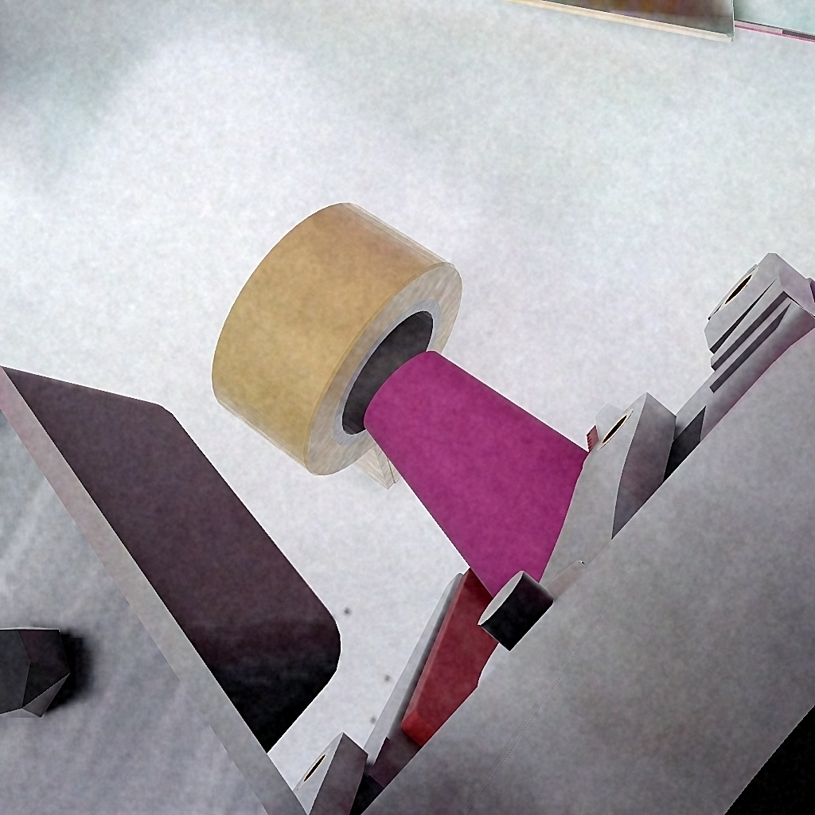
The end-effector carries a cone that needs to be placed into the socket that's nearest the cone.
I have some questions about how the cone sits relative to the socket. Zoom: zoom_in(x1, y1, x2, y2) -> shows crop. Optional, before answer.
zoom_in(190, 190, 610, 610)
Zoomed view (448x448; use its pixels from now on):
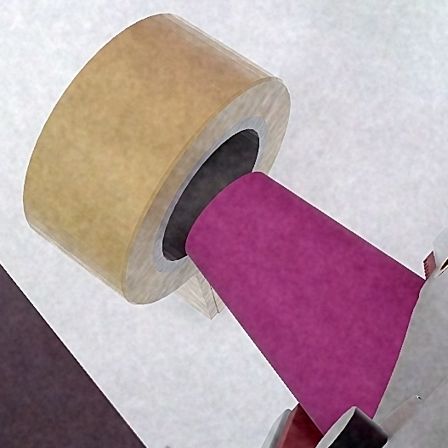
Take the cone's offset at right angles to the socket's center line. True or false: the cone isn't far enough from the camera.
True
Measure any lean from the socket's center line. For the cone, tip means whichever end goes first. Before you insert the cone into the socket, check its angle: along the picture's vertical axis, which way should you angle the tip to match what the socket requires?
Down
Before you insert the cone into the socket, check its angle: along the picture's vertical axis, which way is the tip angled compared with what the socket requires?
Up
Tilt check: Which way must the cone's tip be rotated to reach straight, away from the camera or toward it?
The tip must be rotated 4° toward the camera.
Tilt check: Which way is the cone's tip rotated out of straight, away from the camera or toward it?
The tip is rotated 4° away from the camera.
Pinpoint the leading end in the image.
[226, 214]
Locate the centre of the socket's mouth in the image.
[212, 196]
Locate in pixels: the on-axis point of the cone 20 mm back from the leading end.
[300, 283]
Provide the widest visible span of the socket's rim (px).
156
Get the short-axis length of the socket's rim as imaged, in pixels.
50
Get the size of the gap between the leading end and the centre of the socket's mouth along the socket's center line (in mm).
5
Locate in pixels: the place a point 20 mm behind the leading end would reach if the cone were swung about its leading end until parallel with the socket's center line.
[310, 272]
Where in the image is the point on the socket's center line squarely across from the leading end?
[233, 210]
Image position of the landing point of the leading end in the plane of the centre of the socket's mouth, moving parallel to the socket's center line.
[205, 200]
